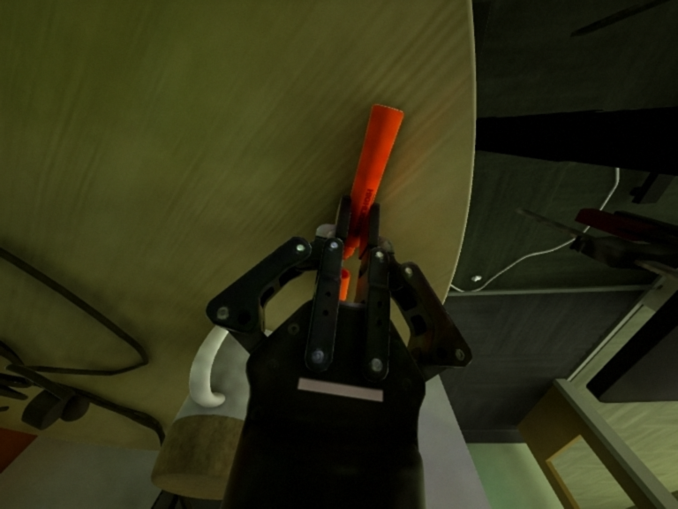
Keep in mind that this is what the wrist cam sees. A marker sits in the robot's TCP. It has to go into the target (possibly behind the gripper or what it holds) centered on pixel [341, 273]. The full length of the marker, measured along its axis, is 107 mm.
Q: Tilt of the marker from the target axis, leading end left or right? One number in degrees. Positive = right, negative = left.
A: -7
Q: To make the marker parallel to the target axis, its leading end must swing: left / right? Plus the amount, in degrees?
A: Right, 7°
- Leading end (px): (343, 260)
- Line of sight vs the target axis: 54°
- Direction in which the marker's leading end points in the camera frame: [-0.23, 0.81, 0.53]
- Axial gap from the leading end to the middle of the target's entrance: 14 mm
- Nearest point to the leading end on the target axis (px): (343, 259)
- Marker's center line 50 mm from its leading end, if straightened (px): (352, 202)
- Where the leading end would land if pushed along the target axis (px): (341, 274)
